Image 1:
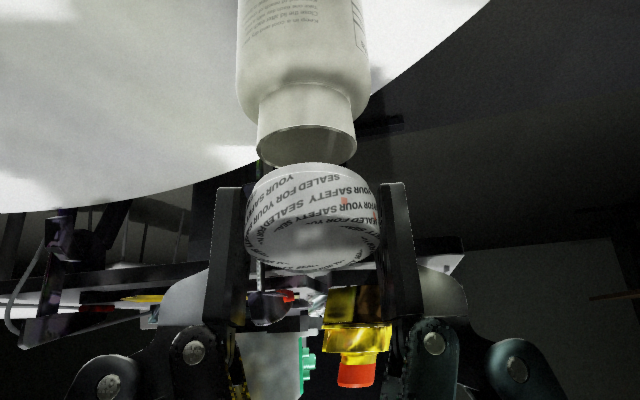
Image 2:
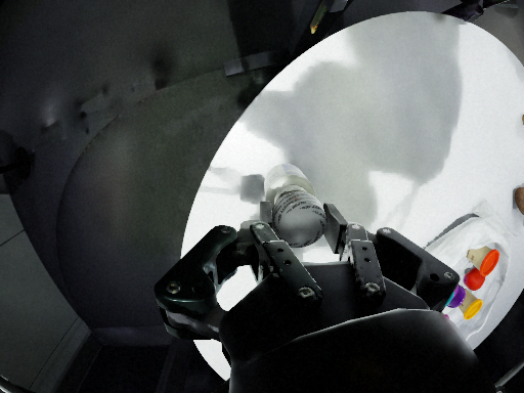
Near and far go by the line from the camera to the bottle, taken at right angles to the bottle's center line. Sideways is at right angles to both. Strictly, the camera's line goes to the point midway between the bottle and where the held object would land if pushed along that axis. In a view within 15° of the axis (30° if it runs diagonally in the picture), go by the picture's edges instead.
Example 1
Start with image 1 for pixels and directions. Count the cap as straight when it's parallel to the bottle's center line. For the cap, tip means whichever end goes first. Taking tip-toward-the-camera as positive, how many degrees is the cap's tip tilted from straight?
-11 degrees

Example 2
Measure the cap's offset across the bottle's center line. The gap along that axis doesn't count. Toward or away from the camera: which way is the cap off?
Away from the camera

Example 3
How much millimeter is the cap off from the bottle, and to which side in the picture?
1 mm to the right

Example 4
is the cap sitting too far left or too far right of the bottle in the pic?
too far right
